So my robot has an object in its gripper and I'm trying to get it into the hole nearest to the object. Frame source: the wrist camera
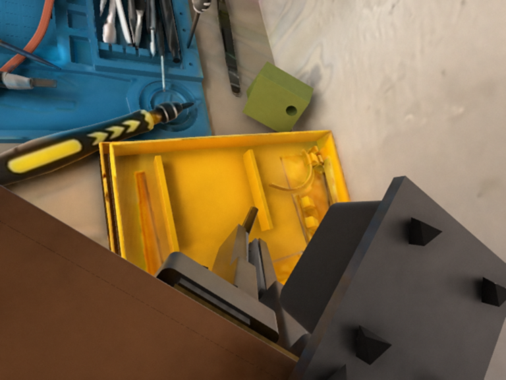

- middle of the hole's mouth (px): (291,110)
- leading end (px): (254,208)
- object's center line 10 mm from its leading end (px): (248,224)
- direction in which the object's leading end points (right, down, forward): [0.37, -0.83, 0.42]
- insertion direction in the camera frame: [0.29, -0.73, 0.62]
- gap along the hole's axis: 90.5 mm
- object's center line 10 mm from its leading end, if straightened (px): (249,222)
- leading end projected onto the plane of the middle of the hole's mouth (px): (288,116)
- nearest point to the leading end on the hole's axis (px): (257,202)
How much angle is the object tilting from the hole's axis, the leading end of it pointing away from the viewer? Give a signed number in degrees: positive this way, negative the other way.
-14
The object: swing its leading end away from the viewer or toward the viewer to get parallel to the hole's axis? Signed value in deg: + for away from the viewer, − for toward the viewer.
14
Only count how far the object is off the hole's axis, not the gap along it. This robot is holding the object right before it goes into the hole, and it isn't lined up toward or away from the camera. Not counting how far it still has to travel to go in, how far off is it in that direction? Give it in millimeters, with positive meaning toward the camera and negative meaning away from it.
-5.7 mm
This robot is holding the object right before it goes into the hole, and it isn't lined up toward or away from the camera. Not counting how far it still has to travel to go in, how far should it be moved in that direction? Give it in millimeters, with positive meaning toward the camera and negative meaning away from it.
+5.7 mm
